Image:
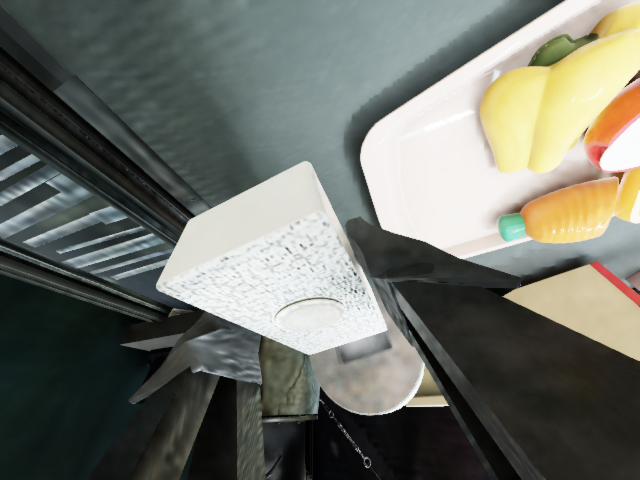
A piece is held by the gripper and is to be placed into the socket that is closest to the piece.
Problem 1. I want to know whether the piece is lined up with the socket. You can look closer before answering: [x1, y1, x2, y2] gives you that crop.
[220, 140, 530, 450]
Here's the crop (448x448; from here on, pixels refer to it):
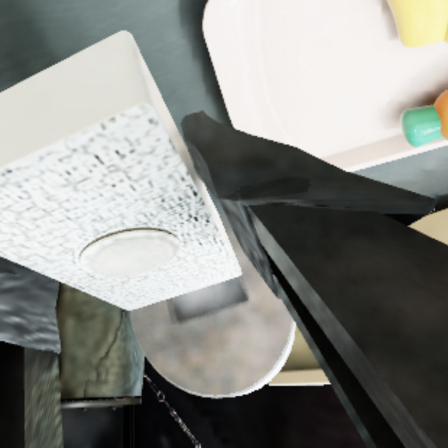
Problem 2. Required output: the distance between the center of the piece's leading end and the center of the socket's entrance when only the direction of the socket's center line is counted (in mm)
65.4 mm
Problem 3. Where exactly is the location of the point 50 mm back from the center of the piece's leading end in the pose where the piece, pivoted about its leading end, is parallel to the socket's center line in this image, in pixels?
(92, 177)
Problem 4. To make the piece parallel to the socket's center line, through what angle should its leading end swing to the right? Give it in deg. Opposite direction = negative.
0.7
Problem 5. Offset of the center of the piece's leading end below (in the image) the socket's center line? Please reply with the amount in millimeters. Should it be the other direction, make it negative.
7.9
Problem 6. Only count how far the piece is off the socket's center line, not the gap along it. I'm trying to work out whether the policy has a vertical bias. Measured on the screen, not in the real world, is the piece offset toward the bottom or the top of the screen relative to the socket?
Bottom
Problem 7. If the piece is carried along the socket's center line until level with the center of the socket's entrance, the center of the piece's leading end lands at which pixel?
(218, 302)
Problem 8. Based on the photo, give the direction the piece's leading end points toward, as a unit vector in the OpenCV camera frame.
[0.39, 0.61, 0.69]
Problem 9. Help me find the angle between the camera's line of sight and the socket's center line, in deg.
18.7°
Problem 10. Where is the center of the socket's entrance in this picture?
(201, 286)
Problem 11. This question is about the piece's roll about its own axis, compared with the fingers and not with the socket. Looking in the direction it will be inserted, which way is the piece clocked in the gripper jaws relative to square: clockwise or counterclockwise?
Clockwise
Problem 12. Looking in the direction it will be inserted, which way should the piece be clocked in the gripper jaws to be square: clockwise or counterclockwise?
Counterclockwise
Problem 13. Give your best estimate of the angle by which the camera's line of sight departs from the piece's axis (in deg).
24.4°
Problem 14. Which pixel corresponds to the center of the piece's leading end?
(175, 259)
